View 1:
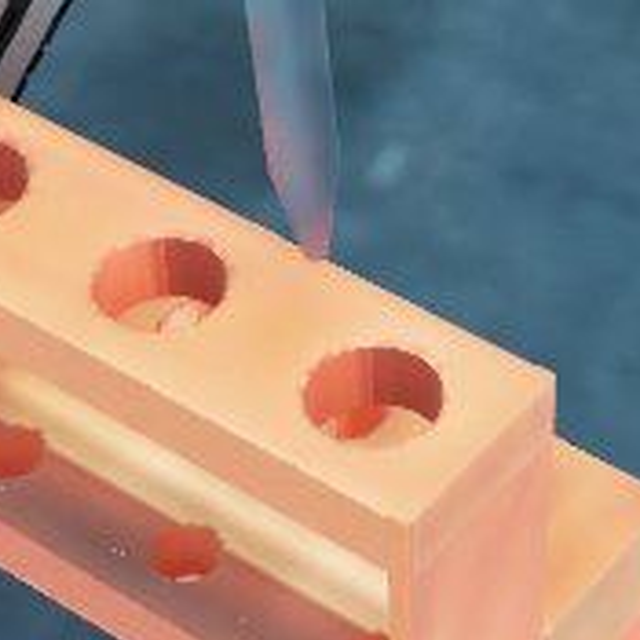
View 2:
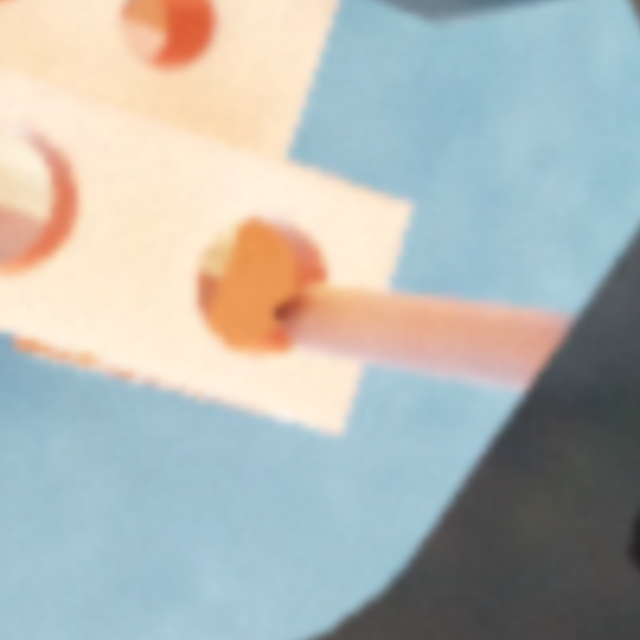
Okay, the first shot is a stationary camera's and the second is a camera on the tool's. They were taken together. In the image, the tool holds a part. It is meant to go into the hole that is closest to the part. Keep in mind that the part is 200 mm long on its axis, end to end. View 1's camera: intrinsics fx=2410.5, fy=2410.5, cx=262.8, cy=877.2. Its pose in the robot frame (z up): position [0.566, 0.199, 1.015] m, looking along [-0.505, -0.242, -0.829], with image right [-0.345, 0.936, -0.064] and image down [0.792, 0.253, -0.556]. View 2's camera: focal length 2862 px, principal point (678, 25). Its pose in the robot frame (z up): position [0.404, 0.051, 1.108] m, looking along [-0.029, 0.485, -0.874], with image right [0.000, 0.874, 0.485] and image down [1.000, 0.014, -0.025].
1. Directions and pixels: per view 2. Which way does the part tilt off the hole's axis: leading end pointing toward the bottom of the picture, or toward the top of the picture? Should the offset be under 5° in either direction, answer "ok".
ok

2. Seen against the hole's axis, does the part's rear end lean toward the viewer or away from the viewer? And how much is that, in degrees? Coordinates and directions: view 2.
4° toward

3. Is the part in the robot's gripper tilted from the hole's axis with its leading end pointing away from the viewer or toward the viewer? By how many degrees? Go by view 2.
4° away

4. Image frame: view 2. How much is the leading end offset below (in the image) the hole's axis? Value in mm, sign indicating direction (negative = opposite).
+2.2

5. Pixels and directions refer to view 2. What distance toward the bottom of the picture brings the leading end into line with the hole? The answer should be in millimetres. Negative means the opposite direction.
-2.2

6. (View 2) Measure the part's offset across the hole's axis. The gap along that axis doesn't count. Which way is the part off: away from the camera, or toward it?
toward

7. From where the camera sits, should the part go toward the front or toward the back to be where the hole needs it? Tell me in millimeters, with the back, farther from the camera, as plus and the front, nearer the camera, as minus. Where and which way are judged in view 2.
+3.8 mm
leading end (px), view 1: (315, 254)
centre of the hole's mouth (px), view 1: (373, 394)
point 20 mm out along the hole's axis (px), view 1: (367, 218)
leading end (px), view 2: (286, 314)
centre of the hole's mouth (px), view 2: (263, 284)
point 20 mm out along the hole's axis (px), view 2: (347, 297)
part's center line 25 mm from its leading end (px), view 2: (384, 329)
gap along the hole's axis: 16.5 mm
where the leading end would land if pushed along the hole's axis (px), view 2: (219, 302)
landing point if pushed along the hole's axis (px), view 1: (324, 396)

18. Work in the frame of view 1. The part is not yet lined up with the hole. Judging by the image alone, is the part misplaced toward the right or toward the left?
Toward the left

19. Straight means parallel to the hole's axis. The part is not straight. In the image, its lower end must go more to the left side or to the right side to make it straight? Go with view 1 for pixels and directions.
left
